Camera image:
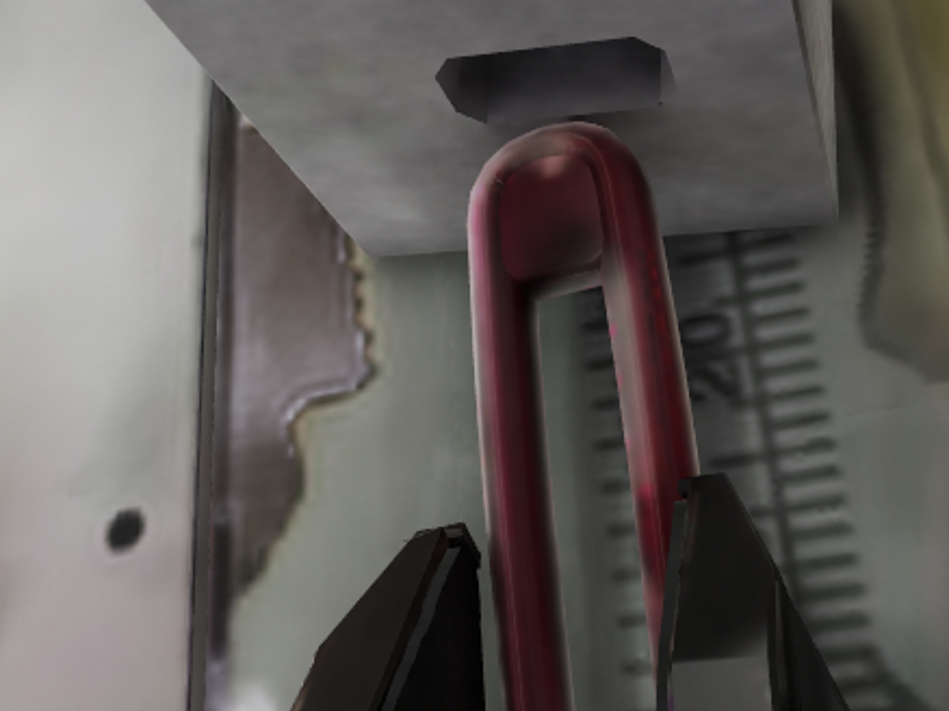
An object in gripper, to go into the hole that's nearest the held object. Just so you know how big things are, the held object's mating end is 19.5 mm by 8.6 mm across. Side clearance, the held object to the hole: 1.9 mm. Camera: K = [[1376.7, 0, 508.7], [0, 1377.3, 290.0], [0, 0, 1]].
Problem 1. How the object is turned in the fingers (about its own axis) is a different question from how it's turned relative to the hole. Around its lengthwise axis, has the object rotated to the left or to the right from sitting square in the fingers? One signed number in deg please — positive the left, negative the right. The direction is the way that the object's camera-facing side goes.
6
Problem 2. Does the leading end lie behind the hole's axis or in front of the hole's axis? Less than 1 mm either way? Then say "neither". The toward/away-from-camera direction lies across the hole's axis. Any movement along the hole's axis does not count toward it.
Behind
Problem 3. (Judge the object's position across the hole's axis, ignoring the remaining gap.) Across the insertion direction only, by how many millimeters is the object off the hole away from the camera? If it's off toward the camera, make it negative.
+6.3 mm
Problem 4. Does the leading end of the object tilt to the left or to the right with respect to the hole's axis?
Left
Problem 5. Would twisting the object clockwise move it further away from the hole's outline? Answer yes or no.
No
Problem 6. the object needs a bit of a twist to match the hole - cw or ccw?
cw
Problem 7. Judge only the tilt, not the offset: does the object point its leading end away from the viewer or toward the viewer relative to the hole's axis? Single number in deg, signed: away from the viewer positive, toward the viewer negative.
-3
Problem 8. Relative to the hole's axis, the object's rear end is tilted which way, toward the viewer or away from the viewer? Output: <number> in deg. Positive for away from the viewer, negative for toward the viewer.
3
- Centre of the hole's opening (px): [555, 82]
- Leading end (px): [553, 135]
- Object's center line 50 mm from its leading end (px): [604, 630]
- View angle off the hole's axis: 57 degrees
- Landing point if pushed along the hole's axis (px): [554, 116]
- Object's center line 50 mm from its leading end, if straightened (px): [522, 626]
